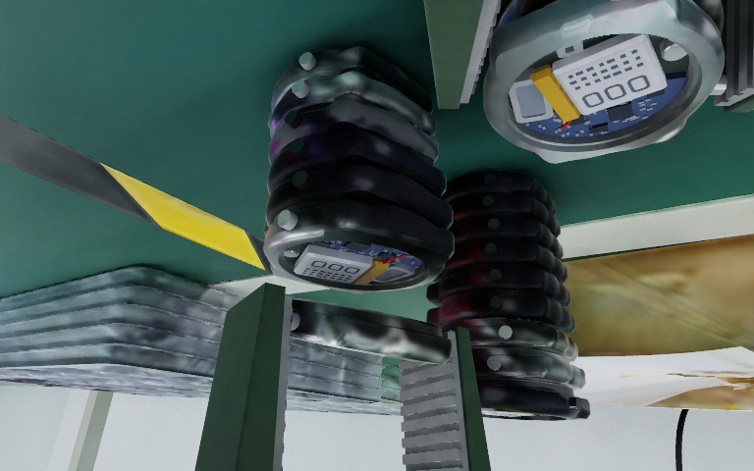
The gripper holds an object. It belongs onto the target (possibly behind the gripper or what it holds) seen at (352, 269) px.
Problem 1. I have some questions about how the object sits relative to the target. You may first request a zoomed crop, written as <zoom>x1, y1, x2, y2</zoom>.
<zoom>230, 130, 570, 470</zoom>
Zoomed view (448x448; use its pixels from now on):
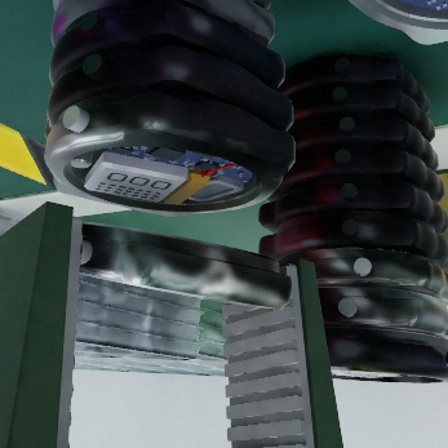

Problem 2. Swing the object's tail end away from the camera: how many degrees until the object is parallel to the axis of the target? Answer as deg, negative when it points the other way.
-10.7

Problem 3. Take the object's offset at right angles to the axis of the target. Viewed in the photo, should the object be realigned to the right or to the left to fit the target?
Left

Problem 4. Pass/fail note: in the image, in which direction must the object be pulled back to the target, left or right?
Left

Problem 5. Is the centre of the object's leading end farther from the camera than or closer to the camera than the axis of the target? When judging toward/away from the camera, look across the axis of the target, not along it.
Farther

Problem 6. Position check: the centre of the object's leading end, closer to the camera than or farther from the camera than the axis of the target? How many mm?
10.9 mm farther

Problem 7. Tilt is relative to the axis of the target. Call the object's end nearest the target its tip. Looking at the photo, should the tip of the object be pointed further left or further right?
It should be pointed further left.

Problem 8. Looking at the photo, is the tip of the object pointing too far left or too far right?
It's pointing too far right.

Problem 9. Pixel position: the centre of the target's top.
[161, 183]

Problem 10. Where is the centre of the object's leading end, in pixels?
[174, 240]

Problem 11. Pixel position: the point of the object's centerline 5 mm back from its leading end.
[169, 265]

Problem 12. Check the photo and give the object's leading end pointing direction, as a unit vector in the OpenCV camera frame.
[0.18, -0.96, 0.20]

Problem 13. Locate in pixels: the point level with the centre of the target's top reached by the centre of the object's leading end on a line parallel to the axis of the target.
[177, 201]
